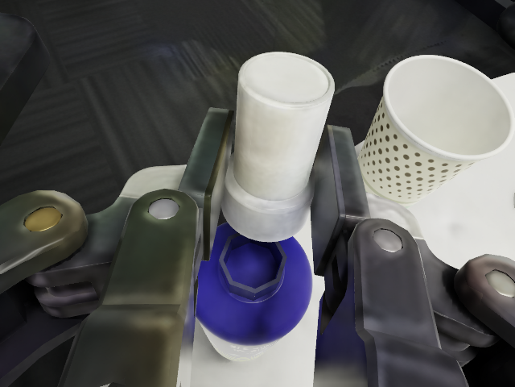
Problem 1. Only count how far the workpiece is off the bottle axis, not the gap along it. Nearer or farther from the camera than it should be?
farther
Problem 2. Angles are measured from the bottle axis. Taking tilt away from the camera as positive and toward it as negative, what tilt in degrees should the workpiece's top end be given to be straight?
-10°
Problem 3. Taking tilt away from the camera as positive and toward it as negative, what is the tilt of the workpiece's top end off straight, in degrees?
+10°
